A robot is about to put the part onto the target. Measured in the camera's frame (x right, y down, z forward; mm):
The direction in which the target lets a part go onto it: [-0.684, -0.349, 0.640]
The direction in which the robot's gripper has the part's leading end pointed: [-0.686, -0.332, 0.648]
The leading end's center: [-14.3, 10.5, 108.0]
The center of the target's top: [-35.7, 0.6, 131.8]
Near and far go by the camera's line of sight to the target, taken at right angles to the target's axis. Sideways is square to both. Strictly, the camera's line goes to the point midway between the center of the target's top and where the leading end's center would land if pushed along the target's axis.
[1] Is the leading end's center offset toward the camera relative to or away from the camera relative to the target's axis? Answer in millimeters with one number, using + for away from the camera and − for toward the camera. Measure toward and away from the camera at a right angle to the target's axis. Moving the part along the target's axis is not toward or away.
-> -3

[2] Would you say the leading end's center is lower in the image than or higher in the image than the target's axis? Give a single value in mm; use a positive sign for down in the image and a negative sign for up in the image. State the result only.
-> 0

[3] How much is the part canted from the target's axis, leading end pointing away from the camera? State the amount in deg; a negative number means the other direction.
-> 1

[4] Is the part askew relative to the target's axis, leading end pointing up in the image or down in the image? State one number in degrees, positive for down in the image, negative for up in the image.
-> 1
